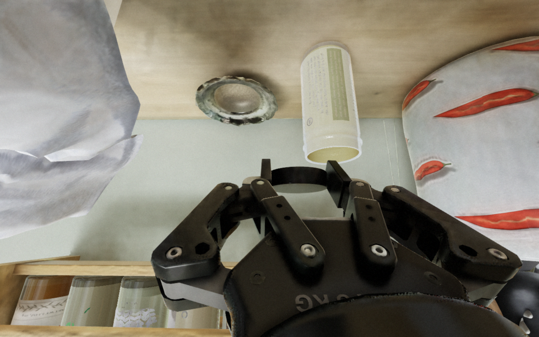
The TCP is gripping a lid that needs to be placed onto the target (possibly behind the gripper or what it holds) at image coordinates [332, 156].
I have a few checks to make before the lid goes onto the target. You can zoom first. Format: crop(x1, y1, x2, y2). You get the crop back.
crop(170, 10, 410, 250)
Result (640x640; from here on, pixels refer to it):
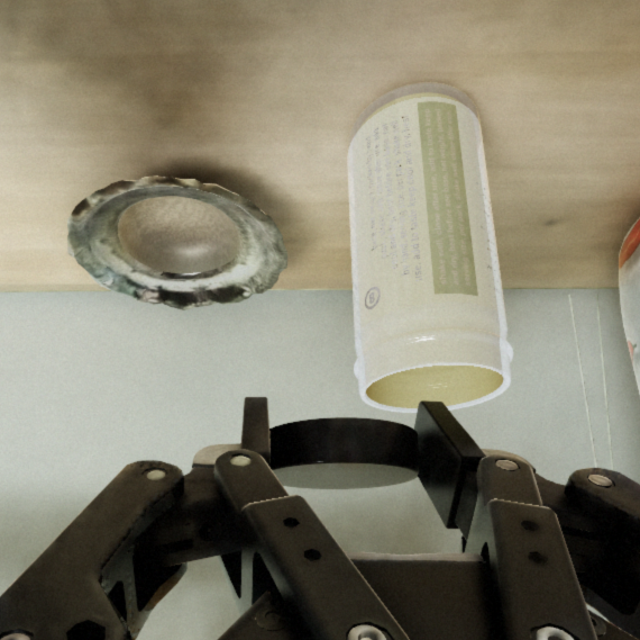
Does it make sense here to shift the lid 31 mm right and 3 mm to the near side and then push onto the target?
Yes. It's already straight, so go ahead.
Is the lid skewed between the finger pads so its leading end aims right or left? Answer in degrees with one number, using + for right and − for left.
0
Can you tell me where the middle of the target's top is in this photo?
(432, 391)
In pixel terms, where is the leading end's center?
(337, 438)
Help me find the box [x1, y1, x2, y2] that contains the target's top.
[358, 362, 512, 413]
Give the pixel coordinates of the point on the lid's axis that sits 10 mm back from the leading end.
(337, 469)
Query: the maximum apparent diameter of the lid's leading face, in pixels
159 px
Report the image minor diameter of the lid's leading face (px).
38 px
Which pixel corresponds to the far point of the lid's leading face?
(343, 455)
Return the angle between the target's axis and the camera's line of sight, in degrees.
71°
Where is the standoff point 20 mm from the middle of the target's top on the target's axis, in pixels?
(438, 453)
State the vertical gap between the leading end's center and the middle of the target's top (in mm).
13 mm
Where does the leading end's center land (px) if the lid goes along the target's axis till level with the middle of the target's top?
(335, 400)
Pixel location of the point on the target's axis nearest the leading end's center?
(436, 431)
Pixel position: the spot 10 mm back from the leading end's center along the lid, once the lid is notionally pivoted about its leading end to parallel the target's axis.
(338, 469)
